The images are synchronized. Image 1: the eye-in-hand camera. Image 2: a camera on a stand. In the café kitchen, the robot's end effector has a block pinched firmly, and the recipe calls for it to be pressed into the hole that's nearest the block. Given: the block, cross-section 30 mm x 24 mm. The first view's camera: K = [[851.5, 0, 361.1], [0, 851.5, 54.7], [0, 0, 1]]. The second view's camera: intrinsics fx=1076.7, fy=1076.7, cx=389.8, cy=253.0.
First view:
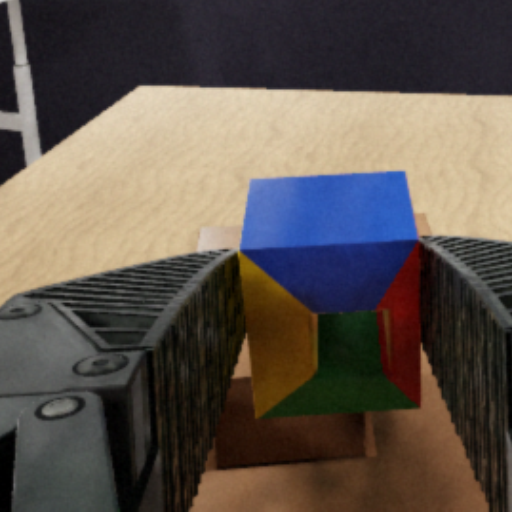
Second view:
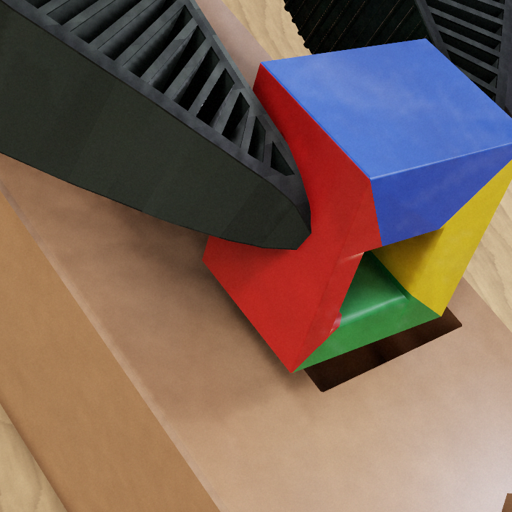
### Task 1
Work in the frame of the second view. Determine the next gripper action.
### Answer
Tilt the block's tail end 4 degrees right and 4 degrees to the near side, pivoting on its leading end. Turn it 3 degrees counterclockwise, as seen from its tail end. Move the block 4.1 mm right and 9.4 mm to the far side. Then push it straight in.
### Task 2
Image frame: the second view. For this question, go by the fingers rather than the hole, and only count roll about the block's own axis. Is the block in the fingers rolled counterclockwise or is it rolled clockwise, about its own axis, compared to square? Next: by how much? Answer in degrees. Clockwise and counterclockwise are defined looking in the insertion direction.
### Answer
0 degrees
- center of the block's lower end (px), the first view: (337, 368)
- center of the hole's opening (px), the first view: (287, 415)
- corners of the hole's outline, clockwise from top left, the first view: (209, 379), (363, 367), (377, 456), (197, 472)
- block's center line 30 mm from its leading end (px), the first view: (329, 235)
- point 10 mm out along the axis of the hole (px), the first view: (284, 371)
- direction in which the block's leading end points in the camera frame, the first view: [0.04, 0.93, 0.36]
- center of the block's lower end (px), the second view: (324, 289)
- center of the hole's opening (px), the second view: (348, 298)
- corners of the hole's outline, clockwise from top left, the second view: (226, 269), (371, 218), (463, 325), (321, 392)
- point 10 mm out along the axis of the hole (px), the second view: (370, 259)
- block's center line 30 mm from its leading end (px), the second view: (386, 135)
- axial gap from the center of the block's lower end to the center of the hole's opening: 8.7 mm
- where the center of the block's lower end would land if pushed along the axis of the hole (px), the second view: (306, 323)
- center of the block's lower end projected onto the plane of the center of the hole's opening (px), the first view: (339, 406)
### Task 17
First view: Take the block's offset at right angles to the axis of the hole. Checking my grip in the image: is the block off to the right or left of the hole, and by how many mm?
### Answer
Right, 10.1 mm
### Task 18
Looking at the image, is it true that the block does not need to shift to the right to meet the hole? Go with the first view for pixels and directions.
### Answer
Yes
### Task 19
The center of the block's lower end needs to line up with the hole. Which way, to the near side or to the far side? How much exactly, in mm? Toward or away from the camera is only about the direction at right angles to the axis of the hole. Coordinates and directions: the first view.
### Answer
near side, 1.4 mm
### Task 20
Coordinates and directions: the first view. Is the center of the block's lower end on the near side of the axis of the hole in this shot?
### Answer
no
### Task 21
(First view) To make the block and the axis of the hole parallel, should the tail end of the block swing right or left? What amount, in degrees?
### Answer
right, 1 degree
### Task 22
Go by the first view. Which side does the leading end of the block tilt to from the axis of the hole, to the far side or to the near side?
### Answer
far side
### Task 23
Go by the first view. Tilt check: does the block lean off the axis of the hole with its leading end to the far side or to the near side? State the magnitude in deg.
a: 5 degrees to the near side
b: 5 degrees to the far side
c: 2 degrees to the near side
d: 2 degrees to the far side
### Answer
b
